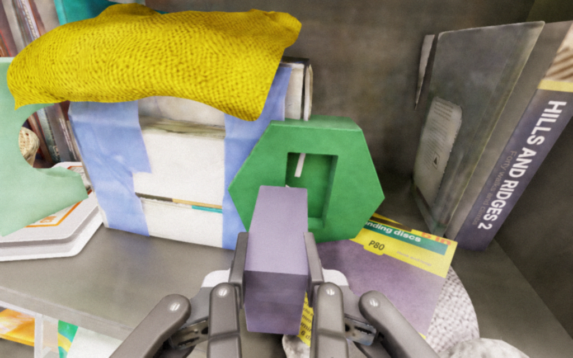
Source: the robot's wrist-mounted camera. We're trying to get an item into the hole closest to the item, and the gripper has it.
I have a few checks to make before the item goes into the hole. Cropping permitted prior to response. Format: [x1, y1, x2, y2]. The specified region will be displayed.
[150, 110, 390, 350]
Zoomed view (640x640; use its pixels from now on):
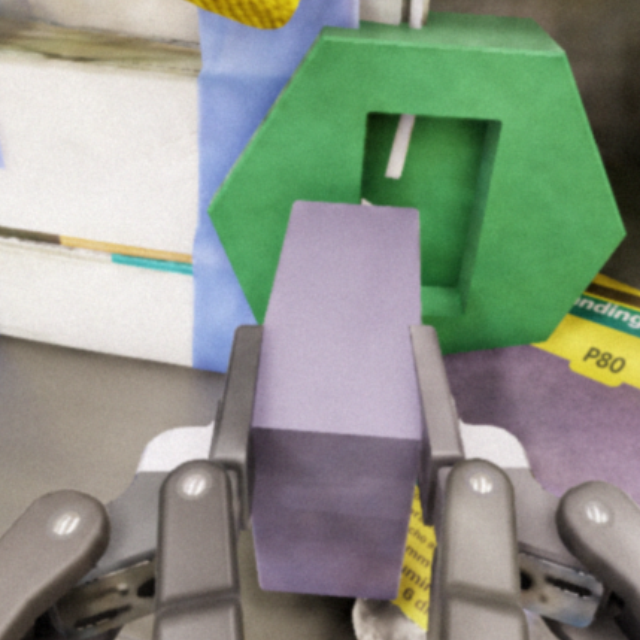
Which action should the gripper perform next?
Tilt the item's back end 4.7 deg to the right and 6.3 deg nearer to the camera, pivoting on its leading end. Move the item 24.1 mm to the right and 13.5 mm nearer to the camera. Then guide it straight in.
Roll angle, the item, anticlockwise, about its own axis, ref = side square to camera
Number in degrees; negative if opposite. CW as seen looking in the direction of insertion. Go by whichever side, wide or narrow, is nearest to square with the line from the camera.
2.5
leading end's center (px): (352, 294)
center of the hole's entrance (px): (420, 224)
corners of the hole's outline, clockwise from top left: (366, 111), (502, 120), (464, 317), (350, 311)
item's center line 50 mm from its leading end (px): (338, 432)
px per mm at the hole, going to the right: 3.0
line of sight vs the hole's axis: 33.2 deg
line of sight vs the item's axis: 45.7 deg
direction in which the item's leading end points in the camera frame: [0.06, -0.58, 0.81]
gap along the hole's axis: 18.0 mm
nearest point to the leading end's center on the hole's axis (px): (425, 255)
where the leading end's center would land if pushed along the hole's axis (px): (352, 261)
